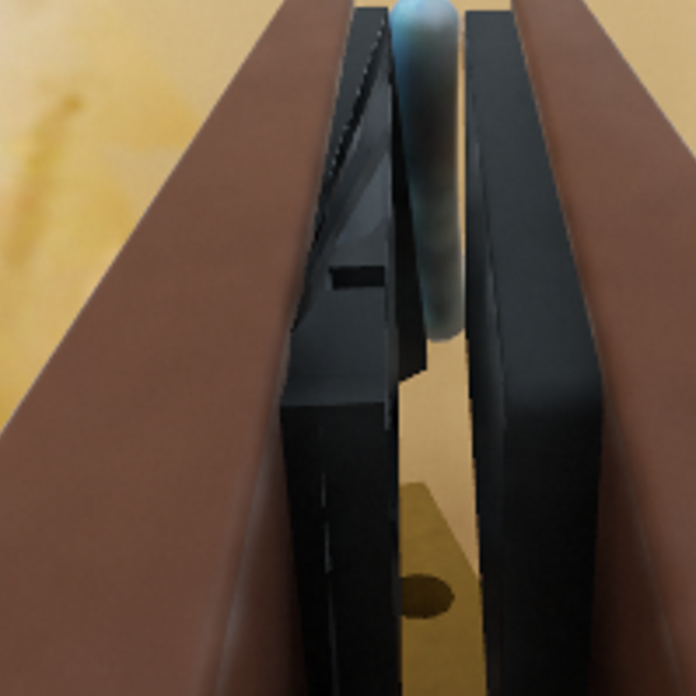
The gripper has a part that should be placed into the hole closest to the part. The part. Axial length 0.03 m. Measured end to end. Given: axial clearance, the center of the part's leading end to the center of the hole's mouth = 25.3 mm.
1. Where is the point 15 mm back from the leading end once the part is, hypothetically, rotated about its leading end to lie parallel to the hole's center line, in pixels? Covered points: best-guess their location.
(454, 149)
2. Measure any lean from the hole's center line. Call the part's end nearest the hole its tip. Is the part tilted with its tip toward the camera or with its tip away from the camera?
It's tilted 22.4° with its tip away from the camera.
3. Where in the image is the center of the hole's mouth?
(419, 595)
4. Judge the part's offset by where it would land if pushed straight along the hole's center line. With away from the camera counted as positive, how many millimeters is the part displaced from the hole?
-1.8 mm
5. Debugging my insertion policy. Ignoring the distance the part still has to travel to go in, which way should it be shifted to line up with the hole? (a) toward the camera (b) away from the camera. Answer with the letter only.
b
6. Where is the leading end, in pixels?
(440, 329)
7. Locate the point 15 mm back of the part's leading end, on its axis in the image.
(432, 183)
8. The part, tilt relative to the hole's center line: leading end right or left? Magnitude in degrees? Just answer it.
5.4° right
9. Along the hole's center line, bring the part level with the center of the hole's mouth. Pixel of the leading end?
(418, 610)
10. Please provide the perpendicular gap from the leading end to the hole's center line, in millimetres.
1.8
